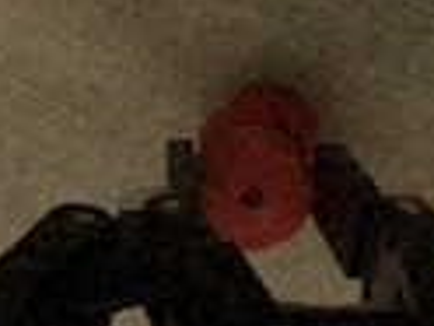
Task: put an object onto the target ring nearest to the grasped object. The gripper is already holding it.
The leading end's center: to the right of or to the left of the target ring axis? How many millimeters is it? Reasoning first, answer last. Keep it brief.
Leading end at (245, 183), target ring at (250, 154)
Gap along the axis ≈ 17.9 mm
Pushed straight on, it lands at (260, 153)
Its miss has a component of 8.0 px right
Scale that way ≈ 3.11 px/mm
Offset = 8.0 / 3.11 = 2.6 mm
So: 2.6 mm right

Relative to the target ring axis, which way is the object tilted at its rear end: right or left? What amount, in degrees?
18 degrees right

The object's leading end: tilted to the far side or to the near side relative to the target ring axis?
far side
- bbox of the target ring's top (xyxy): [197, 104, 307, 200]
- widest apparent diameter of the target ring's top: 114 px
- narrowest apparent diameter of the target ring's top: 91 px
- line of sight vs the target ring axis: 35 degrees
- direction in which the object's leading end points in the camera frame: [-0.03, -0.34, 0.94]
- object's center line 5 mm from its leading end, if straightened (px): (241, 193)
